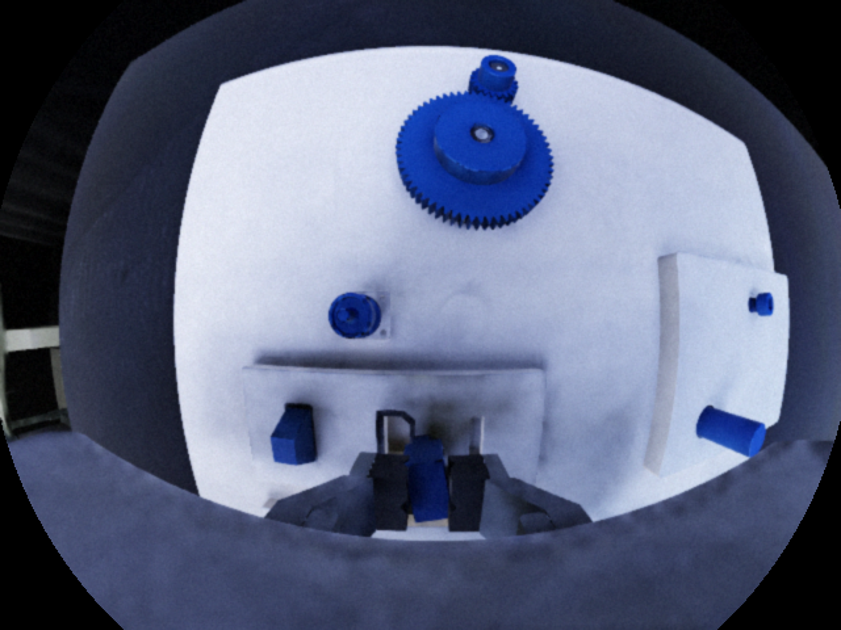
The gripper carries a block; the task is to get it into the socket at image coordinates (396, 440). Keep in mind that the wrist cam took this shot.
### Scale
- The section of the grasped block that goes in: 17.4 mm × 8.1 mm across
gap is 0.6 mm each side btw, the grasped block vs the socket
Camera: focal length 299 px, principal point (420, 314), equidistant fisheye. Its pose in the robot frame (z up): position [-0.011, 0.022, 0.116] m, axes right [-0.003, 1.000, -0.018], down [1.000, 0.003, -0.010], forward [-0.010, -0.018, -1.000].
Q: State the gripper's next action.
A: Turn the block 10° clockwise, as seen from its rear end. Shift the block 12 mm left and 4 mm closer to the camera. Then push it straight in.
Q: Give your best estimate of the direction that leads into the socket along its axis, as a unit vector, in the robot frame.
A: [0.00, 0.00, -1.00]
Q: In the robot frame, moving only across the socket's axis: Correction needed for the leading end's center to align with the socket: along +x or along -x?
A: -x
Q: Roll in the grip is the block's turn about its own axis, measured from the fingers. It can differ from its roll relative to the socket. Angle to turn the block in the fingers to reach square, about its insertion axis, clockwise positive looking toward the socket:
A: +11°
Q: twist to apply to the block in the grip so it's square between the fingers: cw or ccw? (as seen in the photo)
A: cw
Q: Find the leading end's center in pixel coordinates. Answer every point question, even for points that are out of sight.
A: (428, 456)
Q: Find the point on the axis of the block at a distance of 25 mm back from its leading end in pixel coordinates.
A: (428, 492)
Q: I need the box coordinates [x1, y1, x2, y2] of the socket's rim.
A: [383, 416, 409, 462]
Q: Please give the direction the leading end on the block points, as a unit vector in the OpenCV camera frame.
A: [0.03, 0.03, 1.00]
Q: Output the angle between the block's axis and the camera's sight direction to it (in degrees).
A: 25°
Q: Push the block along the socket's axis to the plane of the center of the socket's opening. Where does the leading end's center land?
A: (428, 453)
